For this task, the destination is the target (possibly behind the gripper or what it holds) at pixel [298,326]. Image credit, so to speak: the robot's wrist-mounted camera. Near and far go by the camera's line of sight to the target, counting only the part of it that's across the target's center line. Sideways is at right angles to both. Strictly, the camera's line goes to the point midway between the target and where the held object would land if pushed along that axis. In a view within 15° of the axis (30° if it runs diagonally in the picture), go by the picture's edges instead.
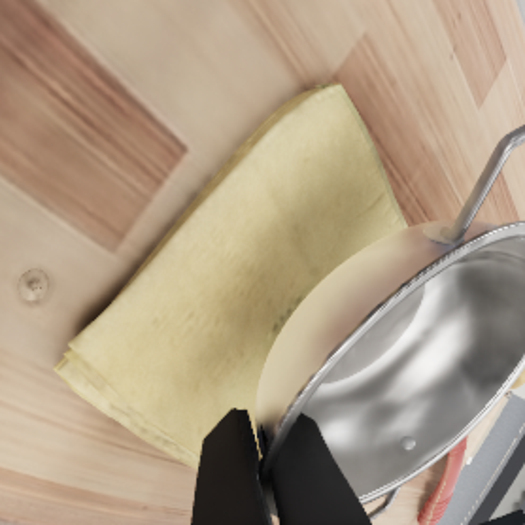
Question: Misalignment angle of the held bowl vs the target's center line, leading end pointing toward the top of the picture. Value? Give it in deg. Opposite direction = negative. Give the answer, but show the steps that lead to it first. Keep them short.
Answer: Leading end at (361, 322)
30 mm back along its center line: (432, 395)
If it were straight, that would be at (451, 370)
The difference has a component of 31.0 px toward the bottom of the picture
At about 4.05 px/mm, that's 31.0 / 4.05 = 7.7 mm
Its back end leans asin(7.7 / 30) = 15° that way, so its leading end points toward the top of the picture
Answer: 15
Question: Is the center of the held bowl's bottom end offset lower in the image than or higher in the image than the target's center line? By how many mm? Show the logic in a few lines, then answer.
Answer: Leading end at (361, 322), target at (298, 326)
Gap along the axis ≈ 17.4 mm
Pushed straight in, it lands at (316, 297)
Its miss has a component of 34.8 px toward the top of the picture
Scale that way ≈ 3.41 px/mm
Offset = 34.8 / 3.41 = 10.2 mm
Answer: Higher, 10.2 mm
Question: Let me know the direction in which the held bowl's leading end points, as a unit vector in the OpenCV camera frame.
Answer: [-0.53, -0.47, 0.71]
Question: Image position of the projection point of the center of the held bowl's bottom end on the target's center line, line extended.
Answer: (341, 353)
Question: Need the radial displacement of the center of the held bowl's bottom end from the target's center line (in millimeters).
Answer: 10.2 mm
